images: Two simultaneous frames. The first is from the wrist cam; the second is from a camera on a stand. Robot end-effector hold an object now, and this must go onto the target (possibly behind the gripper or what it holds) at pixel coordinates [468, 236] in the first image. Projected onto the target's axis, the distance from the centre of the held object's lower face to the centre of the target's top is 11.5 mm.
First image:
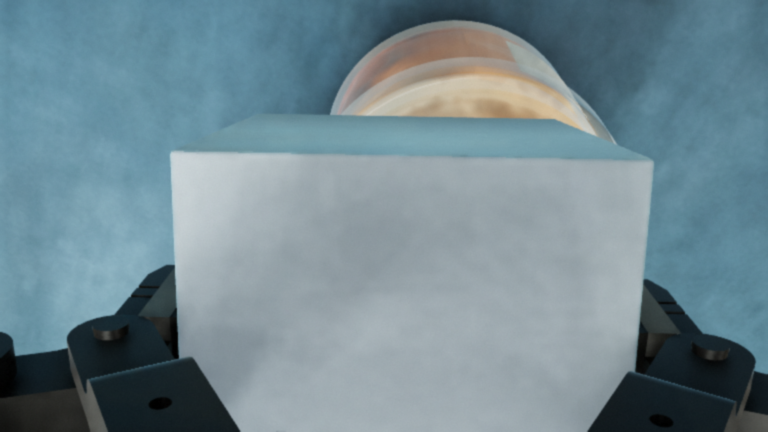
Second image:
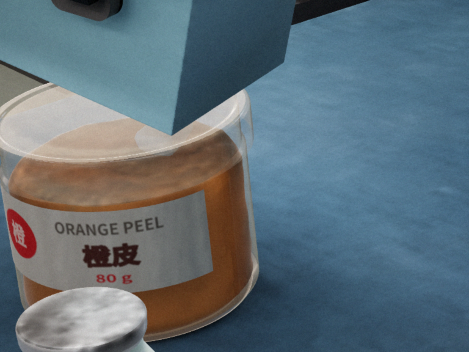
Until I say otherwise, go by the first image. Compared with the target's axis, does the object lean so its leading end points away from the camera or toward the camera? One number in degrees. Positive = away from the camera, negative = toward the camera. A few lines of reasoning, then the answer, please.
If it were straight, the object would be seen about 32° from end-on
It's seen about 15° from end-on
Its back end leans 32 - 15 = 17° toward the camera, so its leading end points away from the camera
Answer: 17
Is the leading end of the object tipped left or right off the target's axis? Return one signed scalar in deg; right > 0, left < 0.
-1
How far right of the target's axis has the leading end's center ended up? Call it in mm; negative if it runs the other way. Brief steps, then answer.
Leading end at (402,260), target at (468,236)
Gap along the axis ≈ 11.5 mm
Pushed straight on, it lands at (402,236)
Its miss has a component of 65.7 px left
Scale that way ≈ 3.92 px/mm
Offset = 65.7 / 3.92 = 16.8 mm
Answer: -16.8
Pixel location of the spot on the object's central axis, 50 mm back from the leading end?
(404,334)
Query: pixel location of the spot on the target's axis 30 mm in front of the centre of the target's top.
(480,303)
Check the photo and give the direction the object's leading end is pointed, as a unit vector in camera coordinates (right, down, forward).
[0.02, -0.21, 0.98]
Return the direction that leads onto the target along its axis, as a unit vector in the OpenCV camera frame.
[0.00, -0.48, 0.88]
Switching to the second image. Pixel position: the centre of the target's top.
(116,110)
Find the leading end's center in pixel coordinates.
(140,59)
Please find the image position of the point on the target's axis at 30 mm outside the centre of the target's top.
(104,21)
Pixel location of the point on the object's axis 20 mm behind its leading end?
(148,4)
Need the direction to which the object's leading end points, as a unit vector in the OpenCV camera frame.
[-0.15, 0.85, 0.51]
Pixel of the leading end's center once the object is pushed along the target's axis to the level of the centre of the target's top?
(144,92)
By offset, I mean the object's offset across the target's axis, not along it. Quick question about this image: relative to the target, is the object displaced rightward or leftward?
It's displaced rightward.
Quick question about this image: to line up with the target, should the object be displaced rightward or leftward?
It should be displaced leftward.
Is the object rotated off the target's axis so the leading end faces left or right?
Left
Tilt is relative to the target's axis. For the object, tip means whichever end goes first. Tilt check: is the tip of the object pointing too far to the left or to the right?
left
